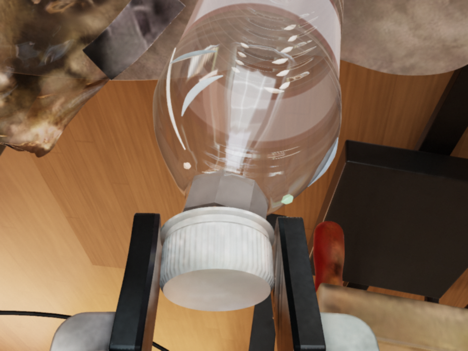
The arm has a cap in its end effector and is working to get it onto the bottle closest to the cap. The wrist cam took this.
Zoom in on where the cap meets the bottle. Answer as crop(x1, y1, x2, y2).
crop(120, 120, 320, 320)
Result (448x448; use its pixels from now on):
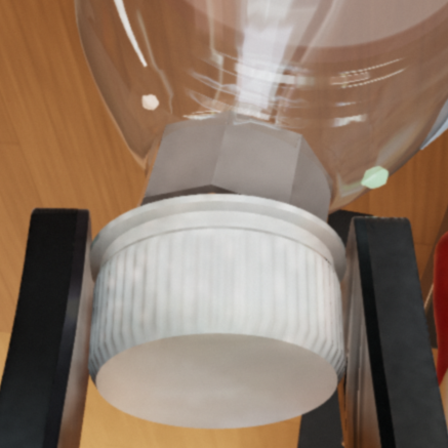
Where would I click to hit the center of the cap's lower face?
[217, 260]
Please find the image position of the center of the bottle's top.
[222, 246]
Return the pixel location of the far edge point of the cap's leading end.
[203, 317]
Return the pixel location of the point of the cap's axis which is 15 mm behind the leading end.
[217, 380]
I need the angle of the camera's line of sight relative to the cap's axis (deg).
61.0°
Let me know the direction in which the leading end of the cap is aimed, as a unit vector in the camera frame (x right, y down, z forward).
[-0.02, -0.80, 0.59]
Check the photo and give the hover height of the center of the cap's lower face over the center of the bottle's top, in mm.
4.1 mm
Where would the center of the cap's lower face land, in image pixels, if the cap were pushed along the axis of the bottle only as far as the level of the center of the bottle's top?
[224, 233]
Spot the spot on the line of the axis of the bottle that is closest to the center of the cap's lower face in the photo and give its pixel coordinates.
[216, 274]
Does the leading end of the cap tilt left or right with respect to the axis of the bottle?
Left
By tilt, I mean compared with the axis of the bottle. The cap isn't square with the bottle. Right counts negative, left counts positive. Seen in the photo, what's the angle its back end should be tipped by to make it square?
11.4°
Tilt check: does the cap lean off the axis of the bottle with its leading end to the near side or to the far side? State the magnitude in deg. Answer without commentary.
Near side, 3.4°
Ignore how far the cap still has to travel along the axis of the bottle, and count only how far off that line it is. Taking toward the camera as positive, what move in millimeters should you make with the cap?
-2.9 mm
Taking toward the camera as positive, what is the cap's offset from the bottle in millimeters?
2.9 mm
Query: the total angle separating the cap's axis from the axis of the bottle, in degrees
11.9°
